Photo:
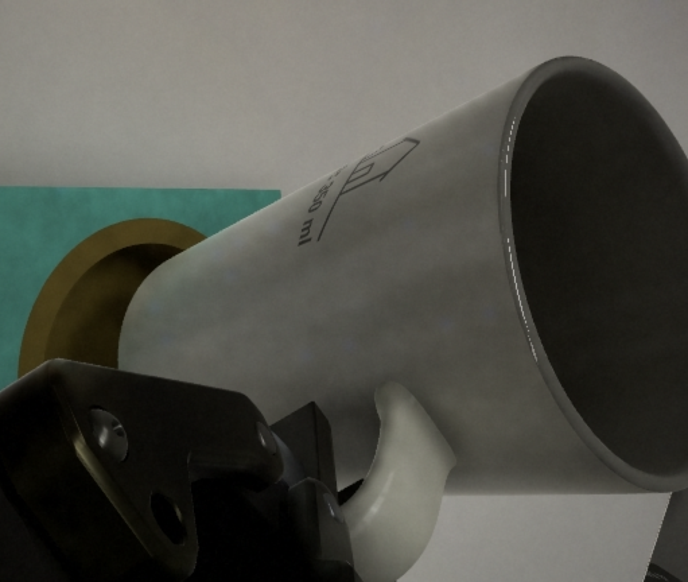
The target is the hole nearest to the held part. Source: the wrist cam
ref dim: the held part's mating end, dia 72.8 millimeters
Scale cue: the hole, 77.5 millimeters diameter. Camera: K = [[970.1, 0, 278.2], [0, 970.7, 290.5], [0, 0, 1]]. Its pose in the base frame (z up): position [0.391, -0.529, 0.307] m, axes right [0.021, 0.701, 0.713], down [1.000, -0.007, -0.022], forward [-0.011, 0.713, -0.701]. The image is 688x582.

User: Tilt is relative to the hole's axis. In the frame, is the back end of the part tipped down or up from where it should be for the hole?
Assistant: up
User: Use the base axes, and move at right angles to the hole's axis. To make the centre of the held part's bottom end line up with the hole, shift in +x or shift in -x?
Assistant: +x
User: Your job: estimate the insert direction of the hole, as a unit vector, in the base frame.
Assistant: [0.00, 0.00, -1.00]
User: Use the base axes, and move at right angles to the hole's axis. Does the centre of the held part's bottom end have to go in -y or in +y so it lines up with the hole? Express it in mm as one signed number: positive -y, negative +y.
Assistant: 5.2
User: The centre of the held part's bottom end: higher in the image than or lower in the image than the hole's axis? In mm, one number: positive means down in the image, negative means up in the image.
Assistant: -1.9
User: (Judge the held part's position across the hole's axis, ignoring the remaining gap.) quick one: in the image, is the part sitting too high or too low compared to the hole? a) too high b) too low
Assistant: a
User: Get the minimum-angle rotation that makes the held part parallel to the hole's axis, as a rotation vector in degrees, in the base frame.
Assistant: [-3, 11, 0]
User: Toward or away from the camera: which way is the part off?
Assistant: Away from the camera
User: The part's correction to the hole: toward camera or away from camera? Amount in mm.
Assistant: Toward camera, 5.0 mm.
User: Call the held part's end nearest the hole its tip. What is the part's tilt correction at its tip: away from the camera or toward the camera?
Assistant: The tip needs 4° toward the camera.
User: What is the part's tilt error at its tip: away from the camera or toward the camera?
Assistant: The tip is off by 4° away from the camera.
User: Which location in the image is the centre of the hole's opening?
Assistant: [156, 373]
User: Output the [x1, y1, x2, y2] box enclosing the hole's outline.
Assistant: [43, 243, 250, 506]
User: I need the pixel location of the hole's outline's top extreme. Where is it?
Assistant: [165, 244]
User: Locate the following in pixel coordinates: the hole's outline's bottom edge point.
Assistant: [147, 506]
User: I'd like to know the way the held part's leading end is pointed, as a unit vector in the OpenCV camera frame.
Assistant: [-0.66, 0.22, 0.72]
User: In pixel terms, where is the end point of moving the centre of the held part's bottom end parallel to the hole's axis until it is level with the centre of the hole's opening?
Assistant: [170, 368]
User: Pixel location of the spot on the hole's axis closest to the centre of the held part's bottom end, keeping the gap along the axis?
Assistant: [207, 376]
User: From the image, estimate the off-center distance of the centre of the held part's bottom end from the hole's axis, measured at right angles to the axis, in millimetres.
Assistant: 5.3 mm
